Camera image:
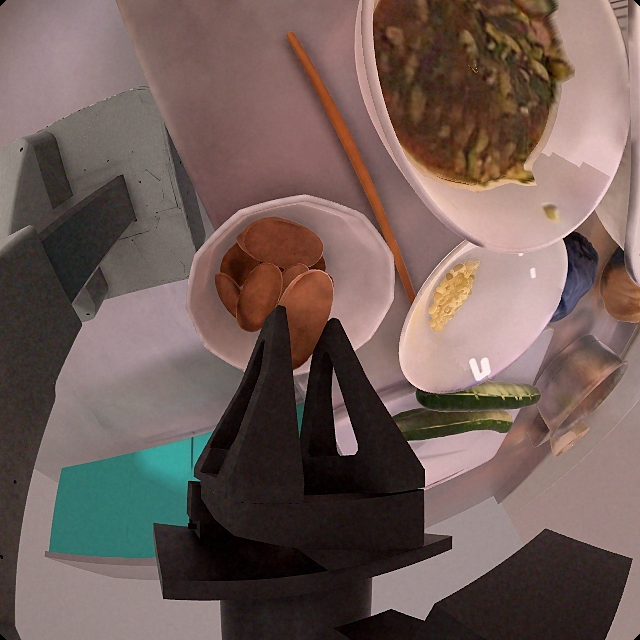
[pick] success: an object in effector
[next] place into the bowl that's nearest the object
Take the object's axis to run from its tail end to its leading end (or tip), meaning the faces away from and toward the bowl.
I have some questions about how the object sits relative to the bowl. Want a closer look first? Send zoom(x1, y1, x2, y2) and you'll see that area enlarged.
zoom(70, 110, 440, 480)
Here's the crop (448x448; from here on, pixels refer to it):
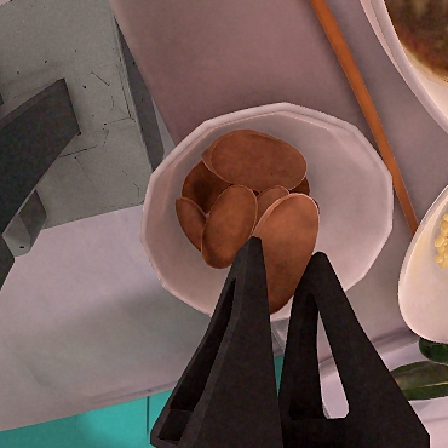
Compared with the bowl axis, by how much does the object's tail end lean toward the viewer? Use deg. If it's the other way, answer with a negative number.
10.2
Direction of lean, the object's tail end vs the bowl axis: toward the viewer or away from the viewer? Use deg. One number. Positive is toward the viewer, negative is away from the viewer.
10.2
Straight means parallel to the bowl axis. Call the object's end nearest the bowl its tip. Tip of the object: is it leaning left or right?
Left.
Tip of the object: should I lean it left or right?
Right.
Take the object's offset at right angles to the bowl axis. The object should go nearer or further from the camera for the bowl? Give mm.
Further, 6.7 mm.
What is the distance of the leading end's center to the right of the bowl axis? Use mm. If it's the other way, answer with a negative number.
-1.9
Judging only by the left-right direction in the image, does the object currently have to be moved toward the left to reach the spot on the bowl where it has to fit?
No
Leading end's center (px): (274, 258)
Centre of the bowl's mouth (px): (273, 234)
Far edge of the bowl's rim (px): (295, 315)
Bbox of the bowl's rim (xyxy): [146, 110, 388, 320]
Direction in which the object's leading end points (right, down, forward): [-0.31, -0.43, 0.85]
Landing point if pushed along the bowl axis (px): (265, 223)
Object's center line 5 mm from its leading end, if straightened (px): (277, 266)
